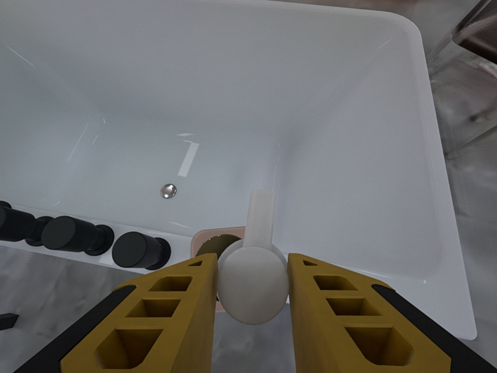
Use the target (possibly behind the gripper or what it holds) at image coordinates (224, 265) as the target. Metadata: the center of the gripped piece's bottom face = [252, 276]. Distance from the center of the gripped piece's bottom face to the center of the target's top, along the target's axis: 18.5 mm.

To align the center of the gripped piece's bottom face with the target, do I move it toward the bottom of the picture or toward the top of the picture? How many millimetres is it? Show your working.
Leading end at [252, 276], target at [224, 265]
Gap along the axis ≈ 18.5 mm
Pushed straight on, it lands at [252, 275]
Its miss has a component of 10.0 px toward the bottom of the picture
Scale that way ≈ 1.69 px/mm
Offset = 10.0 / 1.69 = 5.9 mm
=> up, 5.9 mm

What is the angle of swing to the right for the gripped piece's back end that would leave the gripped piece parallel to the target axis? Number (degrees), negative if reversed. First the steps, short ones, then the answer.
Leading end at [252, 276]
30 mm back along its center line: [252, 281]
If it were straight, that would be at [252, 279]
The difference has a component of 0.0 px to the right
At about 2.4 px/mm, that's 0.0 / 2.4 = 0.0 mm
Its back end leans asin(0.0 / 30) = 0° that way
=> 0

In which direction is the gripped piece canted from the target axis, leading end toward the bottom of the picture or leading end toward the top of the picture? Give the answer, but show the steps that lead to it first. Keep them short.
Leading end at [252, 276]
30 mm back along its center line: [252, 281]
If it were straight, that would be at [252, 279]
The difference has a component of 2.4 px toward the bottom of the picture
At about 2.63 px/mm, that's 2.4 / 2.63 = 0.9 mm
Its back end leans asin(0.9 / 30) = 2° that way, so its leading end points toward the top of the picture
=> up

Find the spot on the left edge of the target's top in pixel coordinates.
[192, 265]

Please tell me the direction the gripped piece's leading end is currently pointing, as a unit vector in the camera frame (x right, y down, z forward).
[0.01, 0.34, 0.94]

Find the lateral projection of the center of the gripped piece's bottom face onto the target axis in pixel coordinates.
[220, 265]

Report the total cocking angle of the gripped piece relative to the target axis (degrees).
2°
